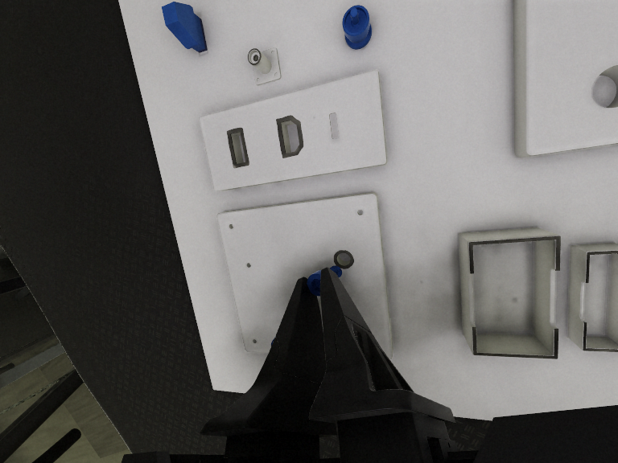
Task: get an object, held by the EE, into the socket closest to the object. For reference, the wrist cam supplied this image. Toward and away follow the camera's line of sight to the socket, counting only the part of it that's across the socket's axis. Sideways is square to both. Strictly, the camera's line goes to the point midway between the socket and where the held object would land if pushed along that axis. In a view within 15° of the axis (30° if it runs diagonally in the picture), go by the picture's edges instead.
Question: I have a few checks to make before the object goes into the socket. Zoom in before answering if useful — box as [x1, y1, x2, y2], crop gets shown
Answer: [280, 220, 380, 320]
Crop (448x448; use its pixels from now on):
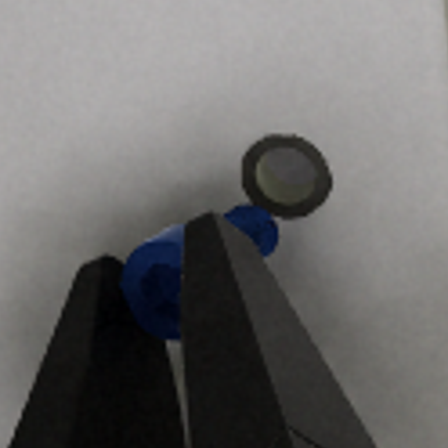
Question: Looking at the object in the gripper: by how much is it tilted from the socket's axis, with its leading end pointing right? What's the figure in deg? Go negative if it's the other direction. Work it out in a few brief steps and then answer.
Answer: Leading end at [252, 231]
20 mm back along its center line: [193, 272]
If it were straight, that would be at [223, 287]
The difference has a component of 33.7 px left
At about 7.94 px/mm, that's 33.7 / 7.94 = 4.2 mm
Its back end leans asin(4.2 / 20) = 12° that way, so its leading end points right
Answer: 12
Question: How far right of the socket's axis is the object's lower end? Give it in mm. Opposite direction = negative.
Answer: -0.8
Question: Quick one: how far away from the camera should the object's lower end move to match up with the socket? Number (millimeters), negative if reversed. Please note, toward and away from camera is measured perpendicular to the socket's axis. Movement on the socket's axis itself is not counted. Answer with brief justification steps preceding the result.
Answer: Leading end at [252, 231], socket at [285, 177]
Gap along the axis ≈ 2.0 mm
Pushed straight in, it lands at [254, 226]
Its miss has a component of 57.8 px away from the camera
Scale that way ≈ 6.5 px/mm
Offset = 57.8 / 6.5 = 8.9 mm
Answer: -8.9
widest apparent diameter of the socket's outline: 63 px
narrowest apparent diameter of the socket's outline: 58 px
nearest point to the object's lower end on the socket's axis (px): [283, 181]
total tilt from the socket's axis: 12 deg
